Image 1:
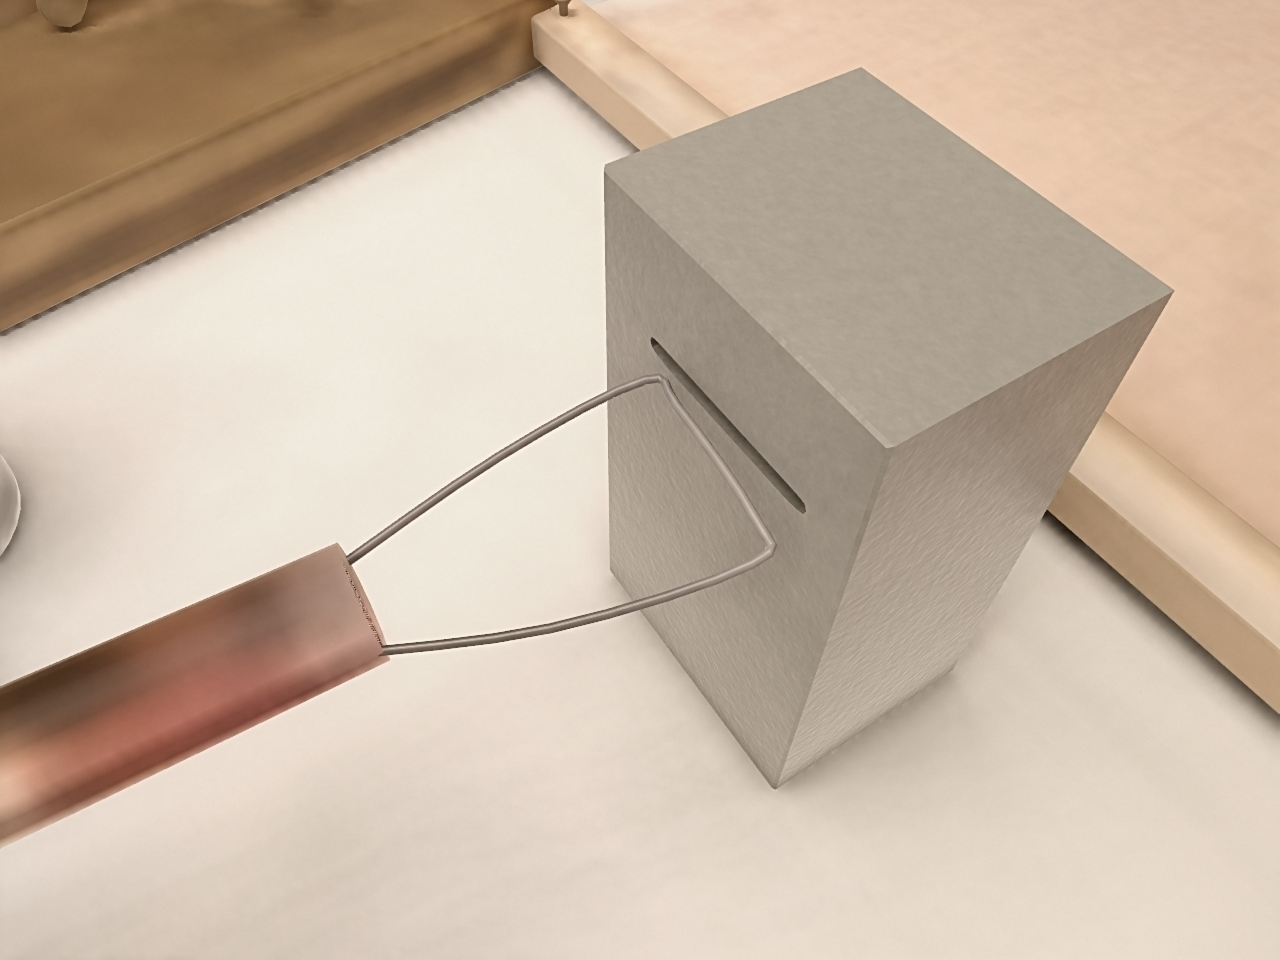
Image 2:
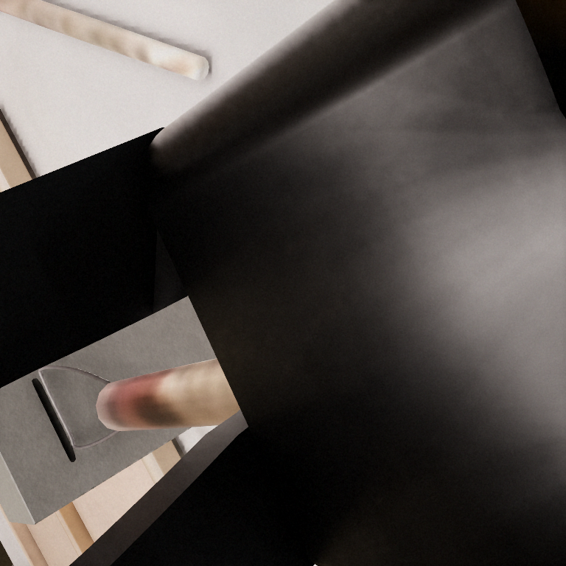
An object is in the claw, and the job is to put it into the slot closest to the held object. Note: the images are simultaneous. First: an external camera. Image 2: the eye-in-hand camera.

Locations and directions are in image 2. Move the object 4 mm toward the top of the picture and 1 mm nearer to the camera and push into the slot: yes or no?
No. That move goes the wrong way. Swing the object's back end 6° toward the top of the picture and 6° nearer to the camera, pivoting on its leading end. Move the object 4 mm toward the bottom of the picture and 1 mm nearer to the camera. Then slide it straight in.
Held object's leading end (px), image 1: (720, 452)
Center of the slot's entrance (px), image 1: (722, 421)
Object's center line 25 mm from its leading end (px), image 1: (559, 526)
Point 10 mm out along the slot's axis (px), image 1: (664, 451)
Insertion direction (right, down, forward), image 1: [0.84, -0.43, 0.34]
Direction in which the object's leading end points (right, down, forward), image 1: [0.89, -0.41, 0.21]
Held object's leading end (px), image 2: (56, 409)
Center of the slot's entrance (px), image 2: (54, 419)
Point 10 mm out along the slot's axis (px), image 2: (61, 417)
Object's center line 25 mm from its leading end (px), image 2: (82, 405)
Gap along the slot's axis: 3 mm
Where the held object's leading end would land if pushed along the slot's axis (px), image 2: (54, 410)
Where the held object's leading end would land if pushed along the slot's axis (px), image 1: (736, 444)

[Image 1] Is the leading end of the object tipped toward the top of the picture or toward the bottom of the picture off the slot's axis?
Down

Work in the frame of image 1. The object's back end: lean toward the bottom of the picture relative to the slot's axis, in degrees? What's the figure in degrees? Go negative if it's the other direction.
-3

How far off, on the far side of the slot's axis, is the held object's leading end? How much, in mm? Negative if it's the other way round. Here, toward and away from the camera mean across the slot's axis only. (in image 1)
0

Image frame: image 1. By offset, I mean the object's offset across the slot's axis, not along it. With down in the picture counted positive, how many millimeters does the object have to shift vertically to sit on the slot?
-4 mm

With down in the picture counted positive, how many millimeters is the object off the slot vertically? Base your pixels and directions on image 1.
4 mm
